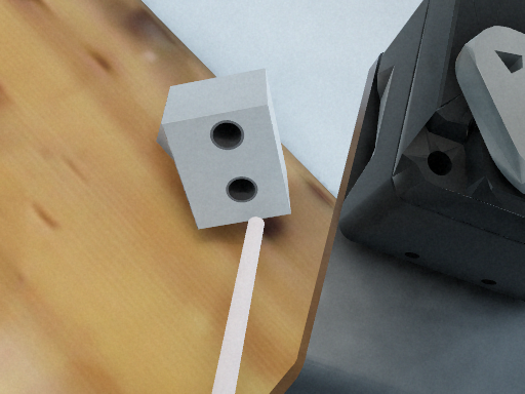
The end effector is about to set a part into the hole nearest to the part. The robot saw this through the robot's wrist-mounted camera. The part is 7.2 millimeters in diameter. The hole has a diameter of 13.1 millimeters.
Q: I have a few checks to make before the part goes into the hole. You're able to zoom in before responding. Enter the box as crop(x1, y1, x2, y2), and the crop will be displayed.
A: crop(210, 170, 340, 300)
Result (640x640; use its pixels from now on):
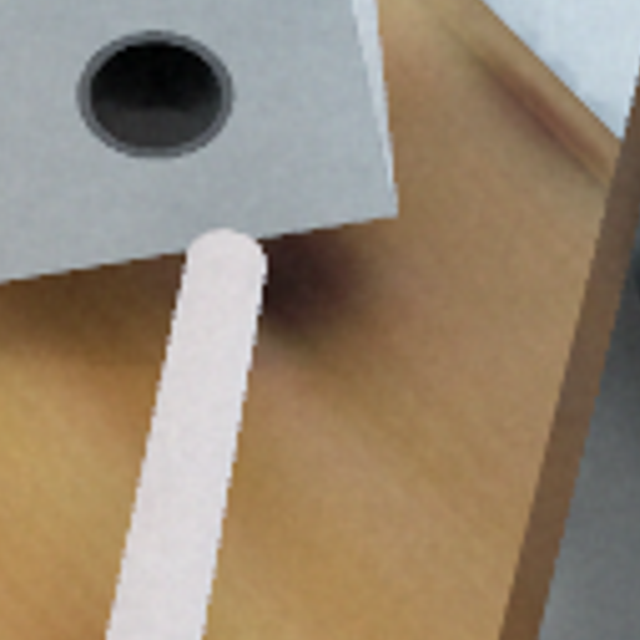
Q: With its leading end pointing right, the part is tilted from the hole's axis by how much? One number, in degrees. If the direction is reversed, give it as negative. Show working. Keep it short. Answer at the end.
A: Leading end at (227, 258)
30 mm back along its center line: (184, 483)
If it were straight, that would be at (232, 490)
The difference has a component of 48.3 px left
At about 12.12 px/mm, that's 48.3 / 12.12 = 4.0 mm
Its tail end leans asin(4.0 / 30) = 8° that way, so its leading end points right
=> 8
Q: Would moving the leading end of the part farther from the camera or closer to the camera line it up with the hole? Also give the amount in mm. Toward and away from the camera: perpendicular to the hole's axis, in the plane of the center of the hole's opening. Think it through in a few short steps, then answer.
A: Leading end at (227, 258), hole at (155, 96)
Gap along the axis ≈ 27.5 mm
Pushed straight in, it lands at (223, 82)
Its miss has a component of 13.9 px closer to the camera
Scale that way ≈ 8.23 px/mm
Offset = 13.9 / 8.23 = 1.7 mm
=> Farther, 1.7 mm
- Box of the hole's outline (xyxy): [89, 42, 221, 149]
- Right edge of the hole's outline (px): (221, 96)
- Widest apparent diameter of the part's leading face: 78 px
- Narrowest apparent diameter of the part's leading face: 61 px
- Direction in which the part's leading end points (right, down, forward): [0.11, -0.58, 0.81]
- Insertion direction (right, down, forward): [-0.02, -0.59, 0.80]
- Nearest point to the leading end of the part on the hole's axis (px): (153, 273)
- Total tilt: 8°
